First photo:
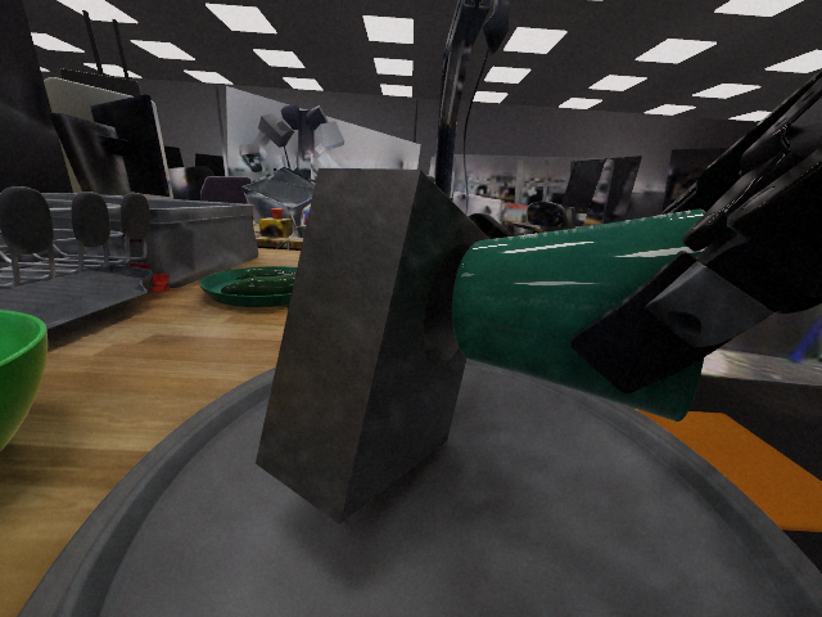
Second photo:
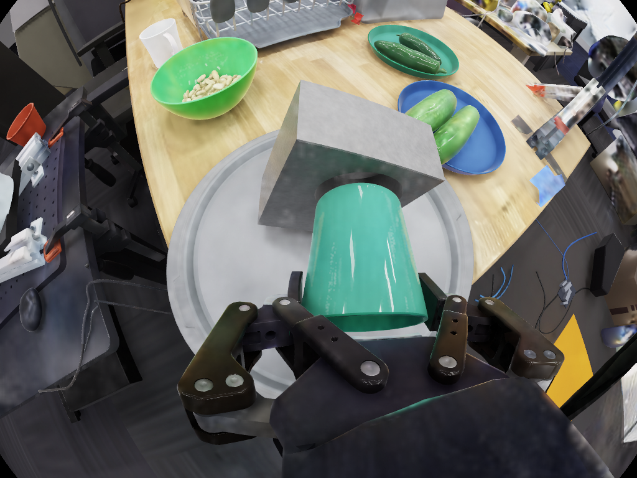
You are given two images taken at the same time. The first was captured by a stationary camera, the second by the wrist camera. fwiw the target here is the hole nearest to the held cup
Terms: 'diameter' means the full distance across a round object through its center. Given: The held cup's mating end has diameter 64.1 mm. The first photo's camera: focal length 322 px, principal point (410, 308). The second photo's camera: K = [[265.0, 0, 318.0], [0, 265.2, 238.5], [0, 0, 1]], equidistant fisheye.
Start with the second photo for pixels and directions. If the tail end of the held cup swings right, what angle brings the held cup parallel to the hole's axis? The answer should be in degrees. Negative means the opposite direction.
0
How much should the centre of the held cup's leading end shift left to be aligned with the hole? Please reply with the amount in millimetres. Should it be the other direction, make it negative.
-0.6
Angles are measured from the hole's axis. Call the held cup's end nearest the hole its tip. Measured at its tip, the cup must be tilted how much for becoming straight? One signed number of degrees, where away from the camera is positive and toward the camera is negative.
-8°
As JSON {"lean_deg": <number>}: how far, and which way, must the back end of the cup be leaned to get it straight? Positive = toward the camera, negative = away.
{"lean_deg": -8}
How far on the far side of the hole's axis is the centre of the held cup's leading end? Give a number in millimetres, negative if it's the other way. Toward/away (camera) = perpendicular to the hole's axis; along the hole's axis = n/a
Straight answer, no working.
-7.4
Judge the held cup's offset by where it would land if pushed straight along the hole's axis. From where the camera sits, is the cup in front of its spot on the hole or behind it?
in front
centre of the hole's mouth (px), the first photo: (454, 306)
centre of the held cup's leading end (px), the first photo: (473, 298)
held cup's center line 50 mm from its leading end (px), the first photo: (586, 309)
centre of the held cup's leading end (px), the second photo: (358, 204)
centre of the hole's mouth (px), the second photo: (359, 195)
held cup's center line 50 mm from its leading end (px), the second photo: (361, 274)
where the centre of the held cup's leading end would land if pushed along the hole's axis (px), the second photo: (357, 191)
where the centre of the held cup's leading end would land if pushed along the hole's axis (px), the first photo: (453, 294)
